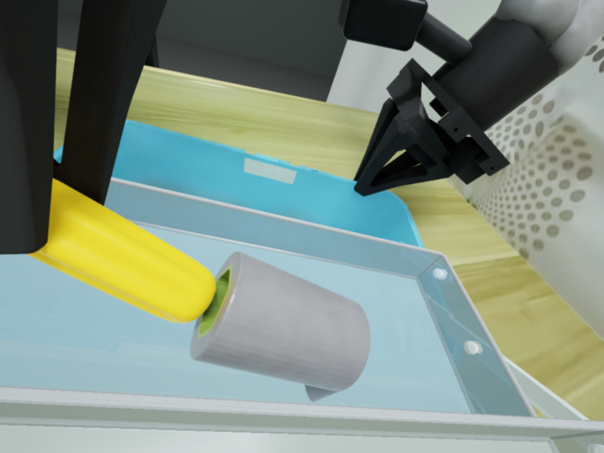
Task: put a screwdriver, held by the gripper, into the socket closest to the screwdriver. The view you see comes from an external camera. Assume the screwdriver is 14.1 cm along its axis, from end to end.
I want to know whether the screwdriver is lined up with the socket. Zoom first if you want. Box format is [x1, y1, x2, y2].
[0, 100, 350, 450]
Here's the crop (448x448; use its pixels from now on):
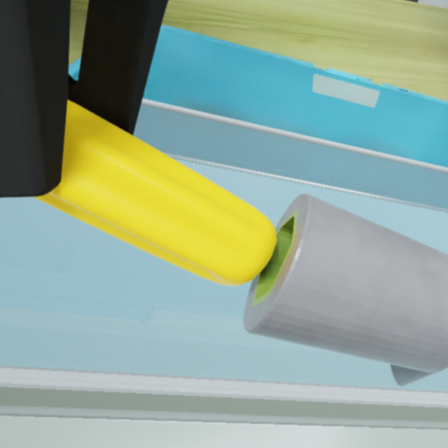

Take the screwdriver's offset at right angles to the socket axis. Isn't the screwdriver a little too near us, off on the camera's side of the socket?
No

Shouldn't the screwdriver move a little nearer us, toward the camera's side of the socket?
Yes

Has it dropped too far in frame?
Yes

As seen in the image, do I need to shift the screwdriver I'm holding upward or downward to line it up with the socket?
upward

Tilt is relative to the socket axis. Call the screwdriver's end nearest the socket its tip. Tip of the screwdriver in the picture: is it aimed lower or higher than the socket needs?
lower

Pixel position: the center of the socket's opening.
[275, 256]

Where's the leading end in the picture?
[265, 260]

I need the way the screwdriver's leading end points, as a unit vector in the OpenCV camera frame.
[0.74, 0.58, 0.35]

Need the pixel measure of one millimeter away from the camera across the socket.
1.0

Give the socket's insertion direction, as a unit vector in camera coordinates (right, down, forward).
[0.81, 0.43, 0.40]

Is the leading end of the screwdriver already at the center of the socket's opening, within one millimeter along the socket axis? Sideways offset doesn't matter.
yes

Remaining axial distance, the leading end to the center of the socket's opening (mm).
0.8 mm

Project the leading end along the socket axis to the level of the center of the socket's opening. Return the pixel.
[268, 261]
